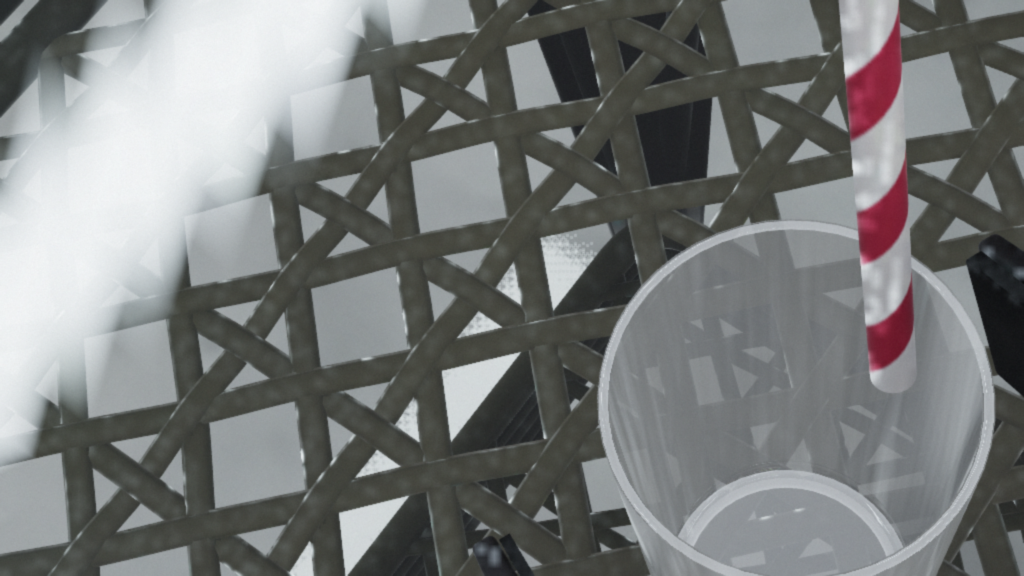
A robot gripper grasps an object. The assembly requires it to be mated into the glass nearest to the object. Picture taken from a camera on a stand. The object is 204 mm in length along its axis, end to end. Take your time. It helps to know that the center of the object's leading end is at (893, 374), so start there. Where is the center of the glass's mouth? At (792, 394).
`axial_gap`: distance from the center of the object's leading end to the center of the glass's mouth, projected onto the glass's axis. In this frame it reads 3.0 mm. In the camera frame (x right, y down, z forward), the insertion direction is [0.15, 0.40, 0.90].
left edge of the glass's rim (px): (609, 374)
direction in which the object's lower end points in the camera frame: [0.21, 0.63, 0.75]
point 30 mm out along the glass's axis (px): (794, 315)
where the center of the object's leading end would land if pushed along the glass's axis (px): (891, 382)
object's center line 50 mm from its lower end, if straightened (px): (920, 223)
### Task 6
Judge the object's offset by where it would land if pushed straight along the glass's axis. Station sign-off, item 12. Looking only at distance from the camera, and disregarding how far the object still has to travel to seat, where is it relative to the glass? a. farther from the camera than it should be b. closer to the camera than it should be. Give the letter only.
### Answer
a
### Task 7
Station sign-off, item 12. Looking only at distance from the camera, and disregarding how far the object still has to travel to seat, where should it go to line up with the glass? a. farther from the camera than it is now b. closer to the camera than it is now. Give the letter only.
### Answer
b
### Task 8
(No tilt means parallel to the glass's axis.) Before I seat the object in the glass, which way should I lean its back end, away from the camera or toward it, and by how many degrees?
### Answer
Toward the camera, by 15 degrees.
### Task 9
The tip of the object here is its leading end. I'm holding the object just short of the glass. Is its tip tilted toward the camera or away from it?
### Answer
Toward the camera.
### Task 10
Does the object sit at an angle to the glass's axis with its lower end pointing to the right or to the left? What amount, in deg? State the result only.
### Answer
right, 7 deg
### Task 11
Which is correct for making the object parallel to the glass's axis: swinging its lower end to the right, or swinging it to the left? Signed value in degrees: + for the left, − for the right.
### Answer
7
